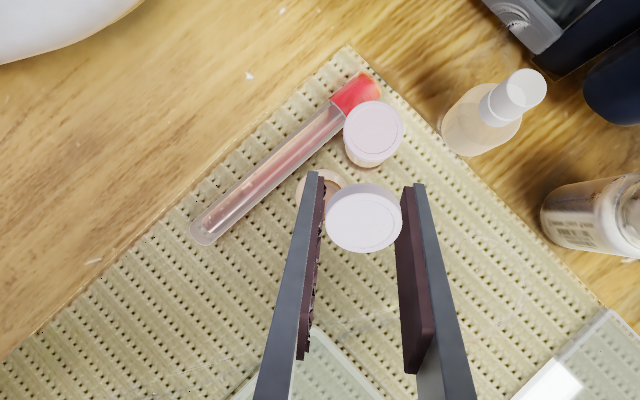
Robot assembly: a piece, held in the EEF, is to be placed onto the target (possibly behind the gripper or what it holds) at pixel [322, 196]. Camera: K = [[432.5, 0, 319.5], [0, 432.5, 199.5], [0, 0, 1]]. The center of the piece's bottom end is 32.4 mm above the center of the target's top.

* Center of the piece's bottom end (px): [362, 213]
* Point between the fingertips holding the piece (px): [361, 202]
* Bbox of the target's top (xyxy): [295, 168, 349, 223]
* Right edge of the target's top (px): [350, 195]
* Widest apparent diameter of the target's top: 55 px
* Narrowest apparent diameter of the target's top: 54 px
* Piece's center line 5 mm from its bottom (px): [363, 224]
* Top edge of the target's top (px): [322, 168]
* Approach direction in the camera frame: [0.04, 0.06, 1.00]
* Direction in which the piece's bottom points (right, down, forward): [0.06, -0.59, 0.81]
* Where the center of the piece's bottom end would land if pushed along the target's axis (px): [357, 216]
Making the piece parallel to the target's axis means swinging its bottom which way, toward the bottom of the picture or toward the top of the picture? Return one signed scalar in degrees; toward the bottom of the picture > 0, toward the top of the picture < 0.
+39
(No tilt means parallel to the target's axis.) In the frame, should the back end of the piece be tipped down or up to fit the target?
up
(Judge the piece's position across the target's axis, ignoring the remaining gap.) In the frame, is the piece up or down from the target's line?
It's down from the line in the frame.
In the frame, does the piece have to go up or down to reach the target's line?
It has to go up in the frame.
